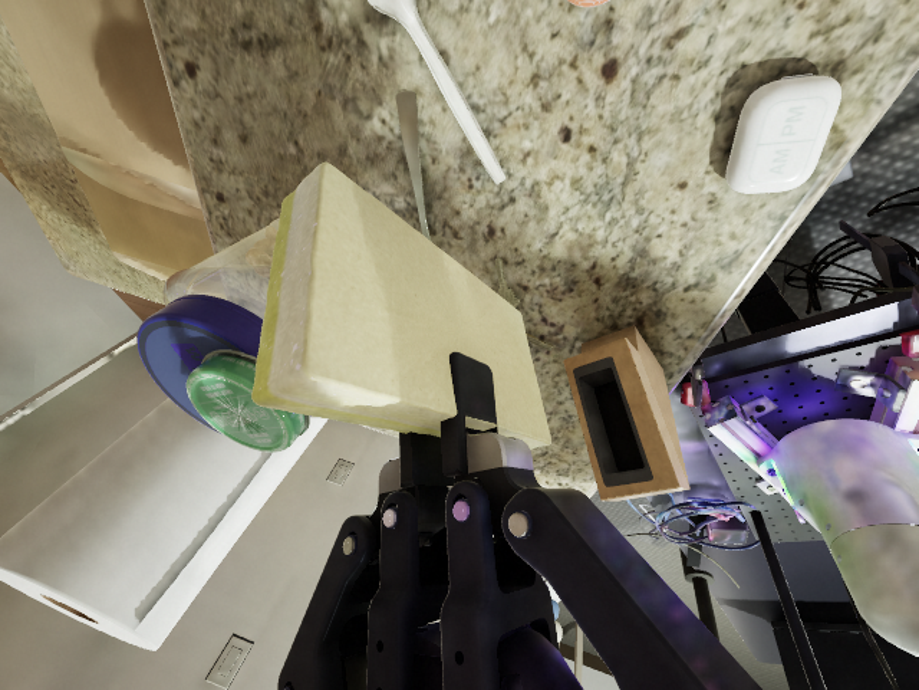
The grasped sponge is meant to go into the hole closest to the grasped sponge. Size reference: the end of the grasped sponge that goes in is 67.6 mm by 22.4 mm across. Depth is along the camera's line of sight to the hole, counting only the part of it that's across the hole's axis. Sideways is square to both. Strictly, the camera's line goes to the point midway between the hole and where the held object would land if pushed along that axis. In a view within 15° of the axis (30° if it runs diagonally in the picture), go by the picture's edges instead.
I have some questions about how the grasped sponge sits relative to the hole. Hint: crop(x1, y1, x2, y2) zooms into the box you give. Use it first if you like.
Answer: crop(240, 50, 810, 620)
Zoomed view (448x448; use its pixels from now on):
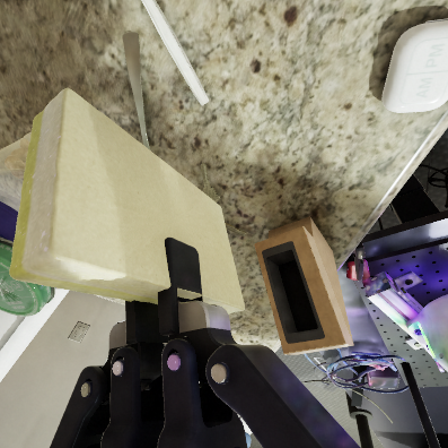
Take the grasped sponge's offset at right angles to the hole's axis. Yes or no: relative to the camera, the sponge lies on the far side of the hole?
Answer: Yes
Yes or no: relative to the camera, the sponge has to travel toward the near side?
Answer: Yes
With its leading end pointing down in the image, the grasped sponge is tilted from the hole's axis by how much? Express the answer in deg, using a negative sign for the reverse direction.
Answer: 0
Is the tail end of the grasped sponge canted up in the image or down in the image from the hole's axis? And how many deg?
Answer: 0 degrees
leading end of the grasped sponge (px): (217, 259)
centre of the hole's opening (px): (289, 290)
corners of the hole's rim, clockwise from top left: (265, 257), (292, 248), (318, 328), (287, 334)
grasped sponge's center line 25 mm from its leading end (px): (194, 248)
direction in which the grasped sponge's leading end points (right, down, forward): [0.60, 0.32, 0.73]
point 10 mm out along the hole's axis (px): (286, 288)
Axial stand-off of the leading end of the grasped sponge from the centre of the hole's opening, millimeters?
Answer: Can't tell exactly from this far: about 96 to 126 mm. A closer look would help.
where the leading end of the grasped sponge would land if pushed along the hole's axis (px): (280, 290)
